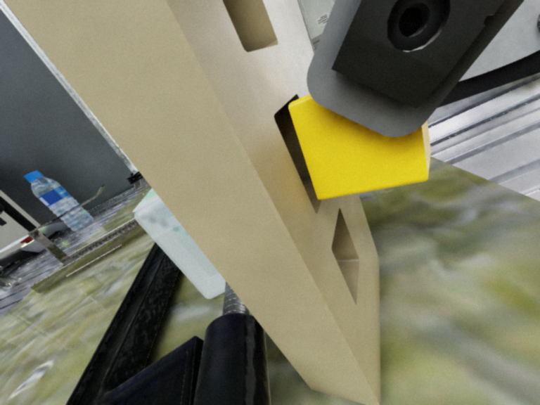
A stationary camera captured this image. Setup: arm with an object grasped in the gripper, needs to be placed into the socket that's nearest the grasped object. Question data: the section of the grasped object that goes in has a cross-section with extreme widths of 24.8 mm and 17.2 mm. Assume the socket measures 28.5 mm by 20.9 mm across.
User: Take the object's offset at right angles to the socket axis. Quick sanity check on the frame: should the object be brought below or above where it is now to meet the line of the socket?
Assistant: Below
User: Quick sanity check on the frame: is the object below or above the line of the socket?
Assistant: Above
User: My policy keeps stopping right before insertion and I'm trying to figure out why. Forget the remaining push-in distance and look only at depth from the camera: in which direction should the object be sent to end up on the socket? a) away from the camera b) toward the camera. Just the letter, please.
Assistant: a
